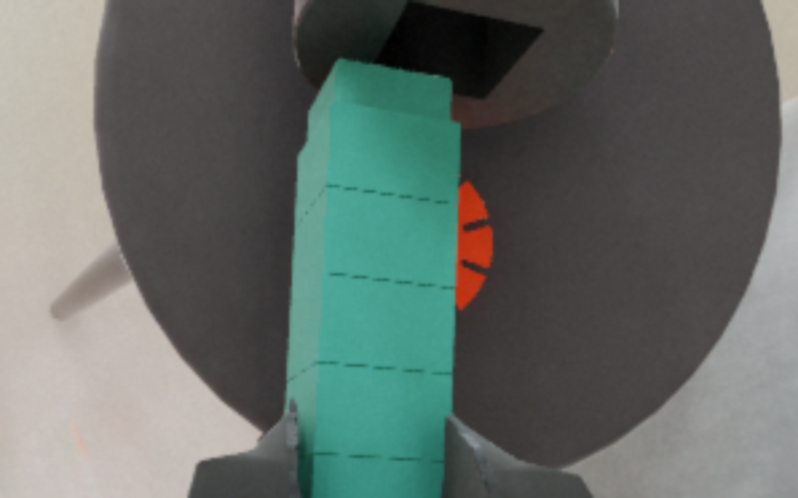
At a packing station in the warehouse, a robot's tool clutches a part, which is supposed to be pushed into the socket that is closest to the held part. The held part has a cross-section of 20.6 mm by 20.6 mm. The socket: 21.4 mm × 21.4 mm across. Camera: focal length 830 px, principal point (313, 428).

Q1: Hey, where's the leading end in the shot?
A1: (376, 95)
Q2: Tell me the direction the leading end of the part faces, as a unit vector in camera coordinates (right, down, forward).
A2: [0.05, -0.99, 0.10]
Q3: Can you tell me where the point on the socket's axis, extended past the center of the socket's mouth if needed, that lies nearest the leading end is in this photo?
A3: (448, 84)
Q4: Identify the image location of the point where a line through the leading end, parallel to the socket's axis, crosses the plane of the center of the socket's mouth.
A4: (378, 67)
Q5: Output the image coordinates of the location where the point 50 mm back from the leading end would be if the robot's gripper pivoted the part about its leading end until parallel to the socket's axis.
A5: (361, 399)
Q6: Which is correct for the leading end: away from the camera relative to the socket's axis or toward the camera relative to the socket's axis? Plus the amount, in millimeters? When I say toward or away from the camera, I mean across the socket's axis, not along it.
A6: Away, 3.6 mm
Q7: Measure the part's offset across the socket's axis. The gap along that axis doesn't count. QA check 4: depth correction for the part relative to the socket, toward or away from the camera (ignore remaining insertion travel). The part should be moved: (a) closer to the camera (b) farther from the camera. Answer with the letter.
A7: a
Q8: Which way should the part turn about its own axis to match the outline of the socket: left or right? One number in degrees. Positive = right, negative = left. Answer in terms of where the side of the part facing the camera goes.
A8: -2
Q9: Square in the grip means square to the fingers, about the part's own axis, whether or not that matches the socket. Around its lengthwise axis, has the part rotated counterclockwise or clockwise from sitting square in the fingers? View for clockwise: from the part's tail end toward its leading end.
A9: Clockwise
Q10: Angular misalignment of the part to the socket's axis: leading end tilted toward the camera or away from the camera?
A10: Toward
